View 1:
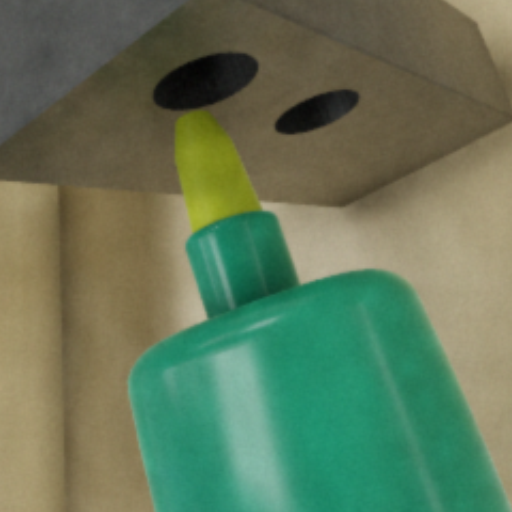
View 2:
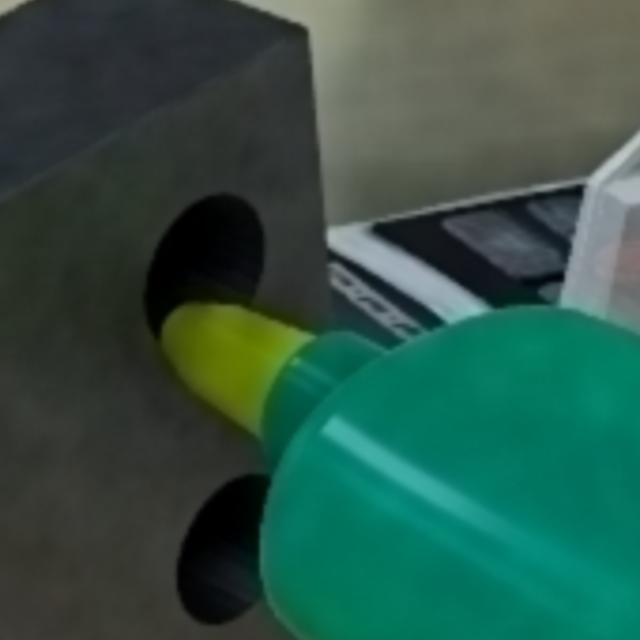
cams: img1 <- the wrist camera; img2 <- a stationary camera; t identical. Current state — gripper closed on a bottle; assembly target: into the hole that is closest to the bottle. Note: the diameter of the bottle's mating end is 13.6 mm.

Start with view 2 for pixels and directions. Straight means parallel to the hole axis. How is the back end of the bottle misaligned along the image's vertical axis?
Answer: Tilted down
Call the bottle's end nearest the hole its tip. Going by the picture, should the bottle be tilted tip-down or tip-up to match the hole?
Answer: tip-down
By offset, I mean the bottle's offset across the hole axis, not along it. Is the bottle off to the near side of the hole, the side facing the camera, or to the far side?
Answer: near
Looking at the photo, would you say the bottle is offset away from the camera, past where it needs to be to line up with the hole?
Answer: No
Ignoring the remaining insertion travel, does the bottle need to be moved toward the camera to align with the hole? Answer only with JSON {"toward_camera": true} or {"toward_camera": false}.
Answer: {"toward_camera": false}
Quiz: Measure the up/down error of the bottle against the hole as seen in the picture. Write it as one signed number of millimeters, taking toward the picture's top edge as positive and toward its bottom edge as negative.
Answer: -5.4 mm
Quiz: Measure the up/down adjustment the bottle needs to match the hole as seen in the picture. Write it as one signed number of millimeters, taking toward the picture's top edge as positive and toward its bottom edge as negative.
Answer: +5.4 mm
